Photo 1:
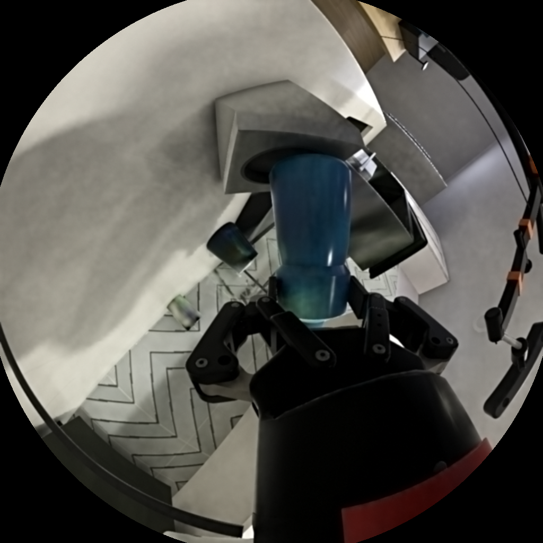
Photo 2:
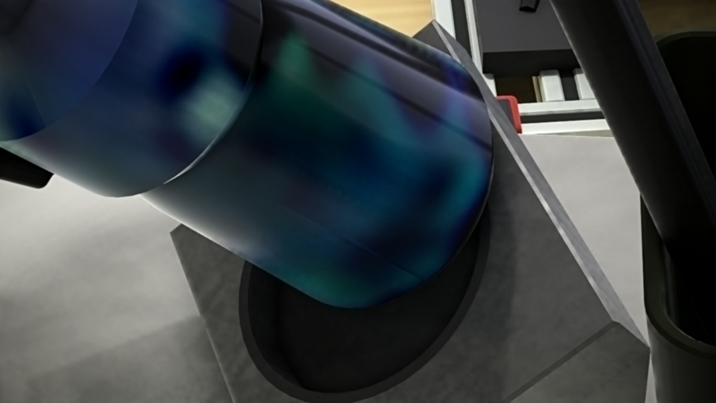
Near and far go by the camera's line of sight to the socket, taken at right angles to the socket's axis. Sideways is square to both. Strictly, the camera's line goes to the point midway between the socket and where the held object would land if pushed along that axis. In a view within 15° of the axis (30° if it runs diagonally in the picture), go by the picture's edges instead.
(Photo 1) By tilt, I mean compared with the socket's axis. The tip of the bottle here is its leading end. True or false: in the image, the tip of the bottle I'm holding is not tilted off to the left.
True
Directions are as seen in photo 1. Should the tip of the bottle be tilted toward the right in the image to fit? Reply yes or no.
no
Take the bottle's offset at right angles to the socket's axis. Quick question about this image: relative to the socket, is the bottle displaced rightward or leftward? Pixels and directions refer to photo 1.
It's displaced rightward.
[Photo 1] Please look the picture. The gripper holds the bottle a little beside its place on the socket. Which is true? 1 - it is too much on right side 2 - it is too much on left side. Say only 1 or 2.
1
